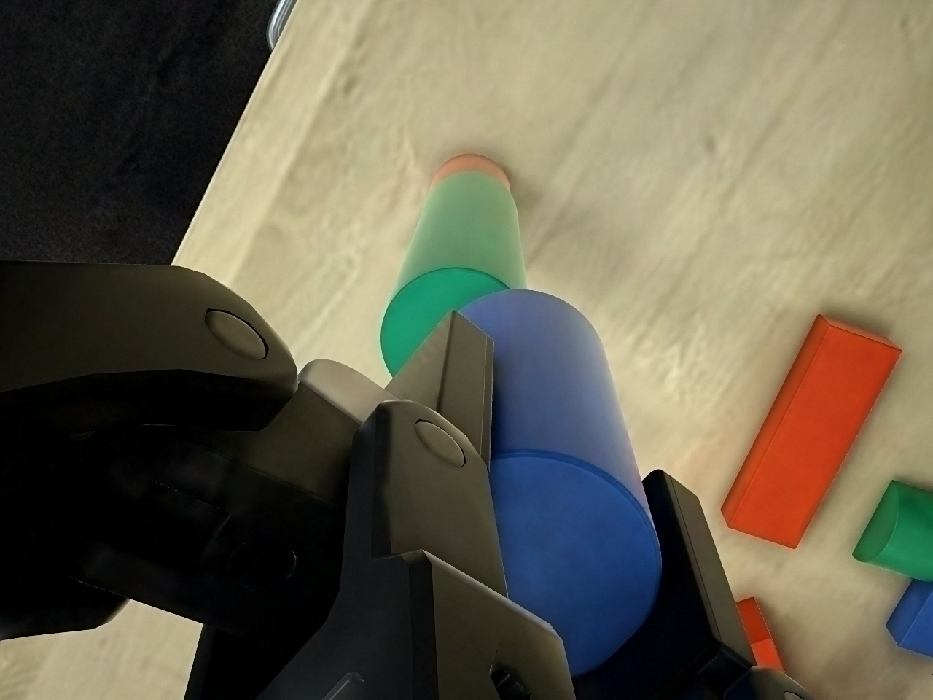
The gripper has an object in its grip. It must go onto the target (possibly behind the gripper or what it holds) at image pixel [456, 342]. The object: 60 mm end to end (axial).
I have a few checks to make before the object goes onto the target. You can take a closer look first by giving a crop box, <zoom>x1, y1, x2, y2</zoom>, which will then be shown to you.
<zoom>190, 0, 760, 570</zoom>
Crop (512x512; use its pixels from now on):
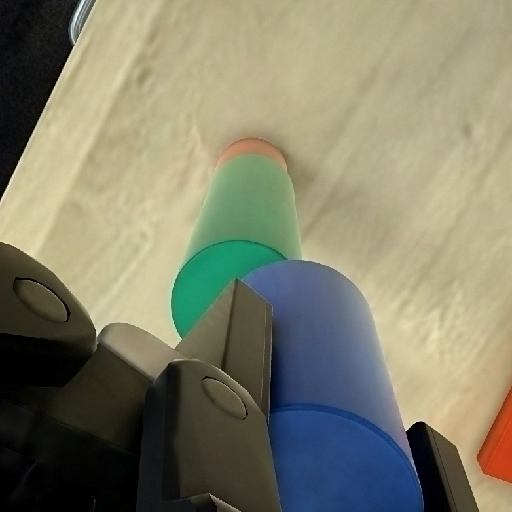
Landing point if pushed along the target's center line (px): [291, 291]
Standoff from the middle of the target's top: 26 mm
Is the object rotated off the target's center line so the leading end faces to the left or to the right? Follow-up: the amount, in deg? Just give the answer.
1 deg right
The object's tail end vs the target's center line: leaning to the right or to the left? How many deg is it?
1 deg left
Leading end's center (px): [294, 335]
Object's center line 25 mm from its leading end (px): [296, 393]
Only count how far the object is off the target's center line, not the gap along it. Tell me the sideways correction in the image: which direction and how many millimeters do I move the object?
Left, 11 mm
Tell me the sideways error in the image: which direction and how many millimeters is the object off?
Right, 11 mm
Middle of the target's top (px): [239, 307]
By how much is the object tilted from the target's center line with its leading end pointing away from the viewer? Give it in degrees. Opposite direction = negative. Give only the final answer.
0
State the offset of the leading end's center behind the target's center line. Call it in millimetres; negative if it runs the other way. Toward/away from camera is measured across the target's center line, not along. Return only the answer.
-4
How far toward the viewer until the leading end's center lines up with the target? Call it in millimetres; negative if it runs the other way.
-4
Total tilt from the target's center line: 1 deg
